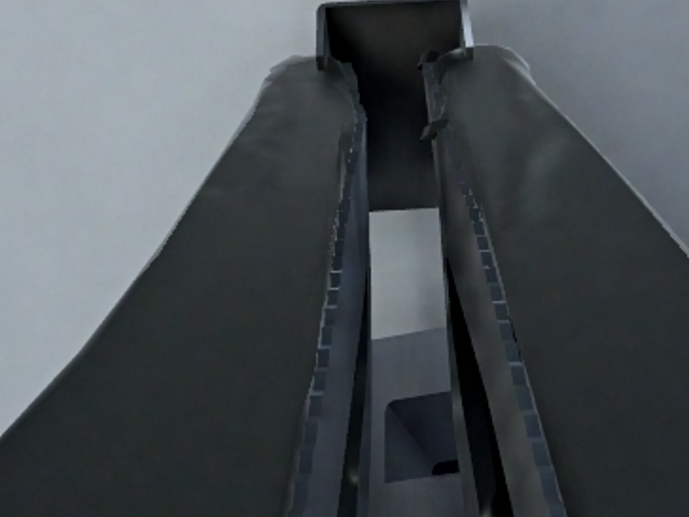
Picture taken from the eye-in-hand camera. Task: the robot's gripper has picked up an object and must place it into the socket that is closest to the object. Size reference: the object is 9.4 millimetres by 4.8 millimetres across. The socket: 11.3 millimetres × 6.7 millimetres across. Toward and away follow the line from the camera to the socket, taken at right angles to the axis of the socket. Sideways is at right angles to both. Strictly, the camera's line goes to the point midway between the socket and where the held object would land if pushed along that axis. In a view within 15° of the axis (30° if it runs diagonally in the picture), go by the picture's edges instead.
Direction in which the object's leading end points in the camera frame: [0.05, 0.71, 0.70]

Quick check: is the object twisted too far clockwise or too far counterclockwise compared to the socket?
counterclockwise
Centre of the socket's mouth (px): [452, 430]
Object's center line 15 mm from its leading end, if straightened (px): [333, 103]

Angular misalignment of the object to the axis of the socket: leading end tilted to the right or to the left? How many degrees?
Left, 15°

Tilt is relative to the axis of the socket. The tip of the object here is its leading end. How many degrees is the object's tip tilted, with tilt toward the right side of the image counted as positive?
-15°

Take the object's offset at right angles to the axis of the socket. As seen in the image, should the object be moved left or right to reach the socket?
Left
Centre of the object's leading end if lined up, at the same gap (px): [393, 343]

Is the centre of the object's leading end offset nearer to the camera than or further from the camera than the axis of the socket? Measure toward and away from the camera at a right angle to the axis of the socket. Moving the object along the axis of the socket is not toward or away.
Further
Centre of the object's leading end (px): [407, 230]
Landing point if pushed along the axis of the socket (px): [460, 323]
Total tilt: 16°
